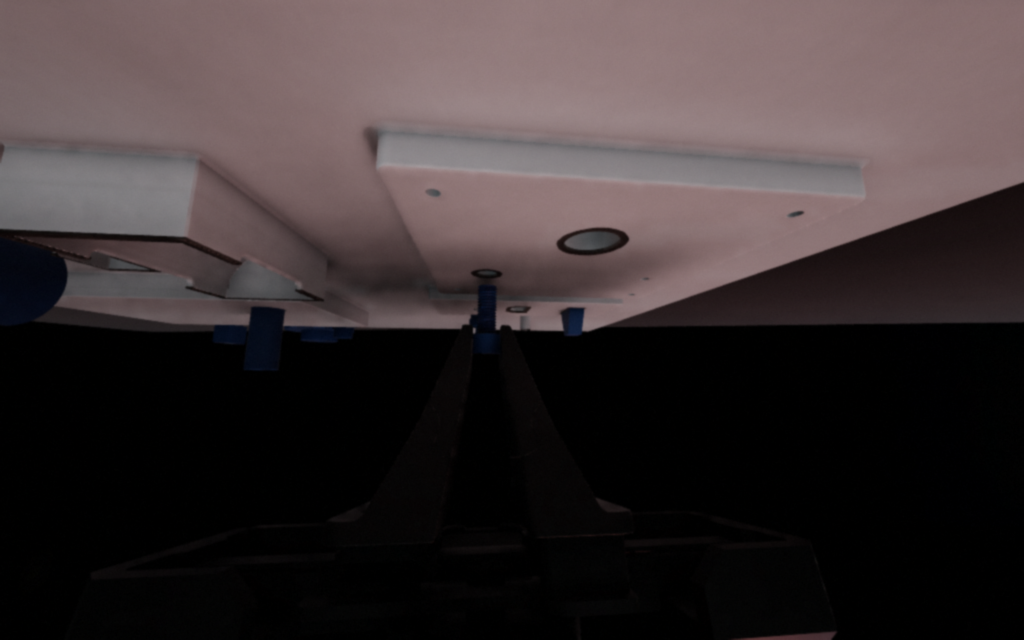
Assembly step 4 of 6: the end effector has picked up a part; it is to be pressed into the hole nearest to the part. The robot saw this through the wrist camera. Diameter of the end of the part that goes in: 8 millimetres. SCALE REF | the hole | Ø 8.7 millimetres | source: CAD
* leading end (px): (487, 286)
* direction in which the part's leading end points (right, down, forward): [0.01, -0.99, 0.12]
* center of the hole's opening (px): (486, 273)
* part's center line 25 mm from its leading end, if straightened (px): (486, 345)
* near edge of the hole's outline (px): (486, 270)
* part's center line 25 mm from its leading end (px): (486, 345)

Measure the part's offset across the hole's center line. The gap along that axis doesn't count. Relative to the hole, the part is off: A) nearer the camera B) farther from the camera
B

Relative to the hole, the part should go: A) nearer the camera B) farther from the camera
A

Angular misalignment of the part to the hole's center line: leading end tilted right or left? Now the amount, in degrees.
0°
